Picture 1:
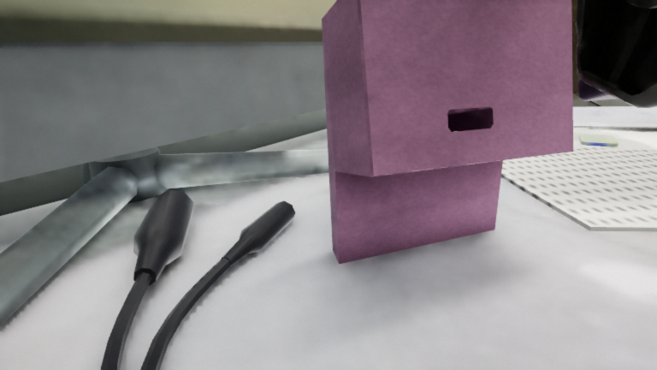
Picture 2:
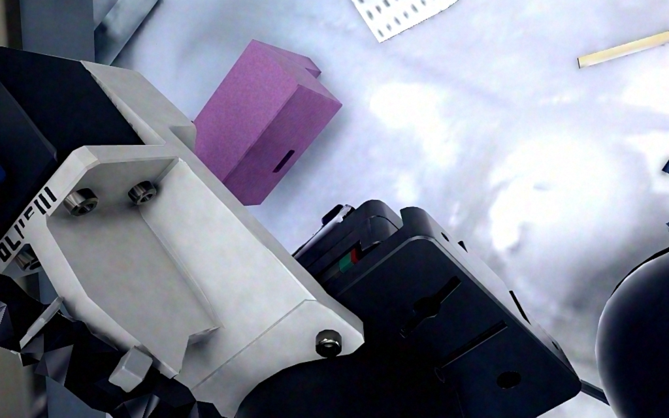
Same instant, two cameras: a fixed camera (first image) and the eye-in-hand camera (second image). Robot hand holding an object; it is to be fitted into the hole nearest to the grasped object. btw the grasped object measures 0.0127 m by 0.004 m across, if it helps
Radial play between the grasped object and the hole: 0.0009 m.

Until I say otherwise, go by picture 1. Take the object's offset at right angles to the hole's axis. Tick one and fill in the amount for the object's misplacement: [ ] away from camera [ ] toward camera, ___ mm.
Away from camera, 0.9 mm
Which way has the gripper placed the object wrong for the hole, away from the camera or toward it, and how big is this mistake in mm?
Away from the camera, 0.9 mm.
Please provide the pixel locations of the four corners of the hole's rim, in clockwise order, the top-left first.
(447, 109), (492, 106), (493, 128), (448, 132)
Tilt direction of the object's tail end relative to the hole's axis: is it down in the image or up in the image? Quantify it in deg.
up, 7°
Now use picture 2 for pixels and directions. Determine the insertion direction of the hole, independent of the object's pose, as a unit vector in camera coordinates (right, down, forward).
[-0.67, -0.70, 0.23]
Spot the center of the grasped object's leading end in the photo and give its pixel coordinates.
(331, 211)
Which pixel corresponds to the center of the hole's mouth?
(283, 161)
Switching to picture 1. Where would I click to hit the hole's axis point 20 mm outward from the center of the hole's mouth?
(533, 111)
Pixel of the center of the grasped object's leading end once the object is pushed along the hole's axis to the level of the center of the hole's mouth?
(472, 110)
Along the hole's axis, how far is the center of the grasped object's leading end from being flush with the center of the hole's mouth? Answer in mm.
34.1 mm
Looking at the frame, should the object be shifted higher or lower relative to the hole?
Lower
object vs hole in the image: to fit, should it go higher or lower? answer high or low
low
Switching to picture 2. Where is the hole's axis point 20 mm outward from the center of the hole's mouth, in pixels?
(311, 190)
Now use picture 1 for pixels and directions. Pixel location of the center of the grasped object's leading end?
(602, 89)
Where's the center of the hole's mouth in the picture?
(471, 119)
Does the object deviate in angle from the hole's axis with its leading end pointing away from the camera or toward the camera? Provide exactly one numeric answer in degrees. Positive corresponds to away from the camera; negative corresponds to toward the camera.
7
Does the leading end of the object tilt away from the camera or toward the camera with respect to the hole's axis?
away
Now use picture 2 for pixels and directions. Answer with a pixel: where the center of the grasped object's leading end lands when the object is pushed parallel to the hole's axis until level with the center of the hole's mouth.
(282, 160)
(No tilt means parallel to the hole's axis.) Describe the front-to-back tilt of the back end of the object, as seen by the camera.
Leaning toward the camera
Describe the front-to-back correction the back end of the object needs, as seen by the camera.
Leaning away from the camera
